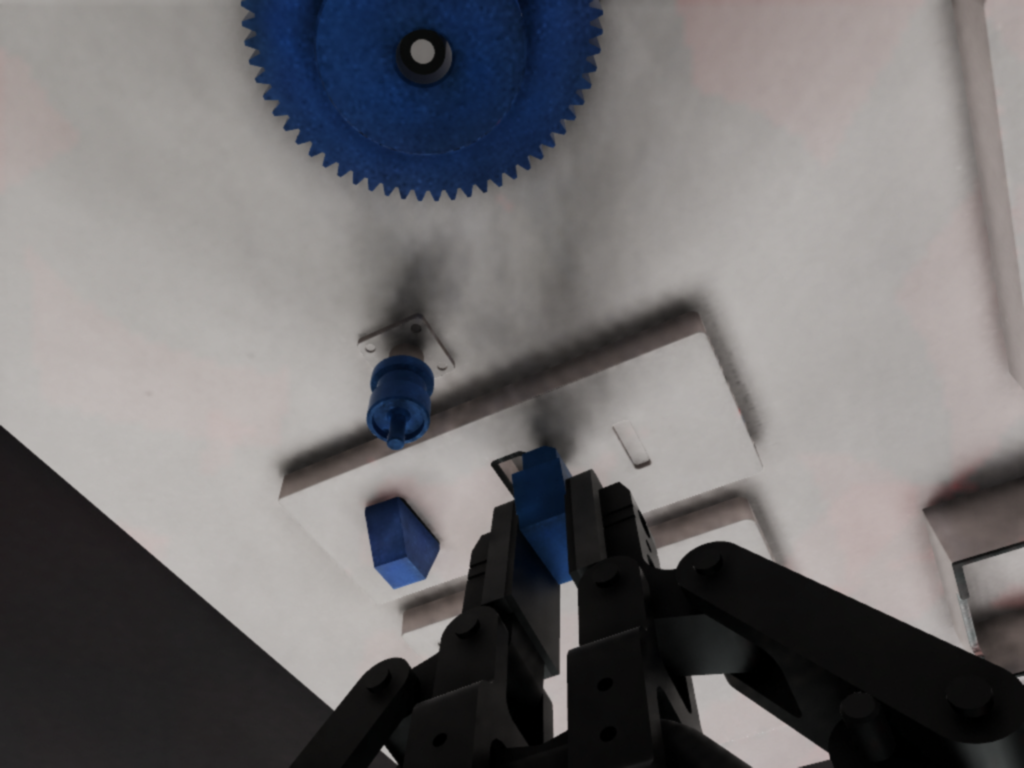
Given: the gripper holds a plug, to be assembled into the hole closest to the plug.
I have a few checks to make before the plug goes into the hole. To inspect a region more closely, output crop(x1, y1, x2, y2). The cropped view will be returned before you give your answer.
crop(400, 340, 690, 630)
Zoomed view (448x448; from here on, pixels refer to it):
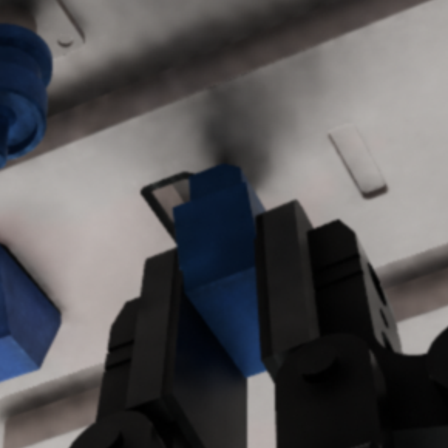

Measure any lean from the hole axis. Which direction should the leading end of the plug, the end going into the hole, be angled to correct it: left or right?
right

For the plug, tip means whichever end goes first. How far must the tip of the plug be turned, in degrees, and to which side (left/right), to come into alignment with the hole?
2 degrees, right

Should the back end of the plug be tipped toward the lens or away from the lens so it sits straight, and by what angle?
Away from the lens, 2°

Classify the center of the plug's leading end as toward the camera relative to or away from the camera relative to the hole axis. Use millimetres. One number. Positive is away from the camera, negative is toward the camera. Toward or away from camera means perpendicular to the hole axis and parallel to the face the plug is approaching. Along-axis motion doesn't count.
-7.8

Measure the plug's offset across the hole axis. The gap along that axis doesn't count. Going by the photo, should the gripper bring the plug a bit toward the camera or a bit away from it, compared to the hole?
A bit away from the camera, 7.8 mm.

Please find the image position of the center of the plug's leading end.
x=233, y=202

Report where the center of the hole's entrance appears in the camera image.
x=201, y=217

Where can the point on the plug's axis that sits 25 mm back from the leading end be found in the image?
x=250, y=318

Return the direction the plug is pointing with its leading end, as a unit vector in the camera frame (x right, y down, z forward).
[-0.06, -0.59, 0.81]

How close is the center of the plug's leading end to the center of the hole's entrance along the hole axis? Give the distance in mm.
5.0 mm

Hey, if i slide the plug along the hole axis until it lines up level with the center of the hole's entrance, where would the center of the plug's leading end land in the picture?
x=231, y=181

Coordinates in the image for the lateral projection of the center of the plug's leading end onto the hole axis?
x=202, y=239

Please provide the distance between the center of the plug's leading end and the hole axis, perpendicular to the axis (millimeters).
9.5 mm
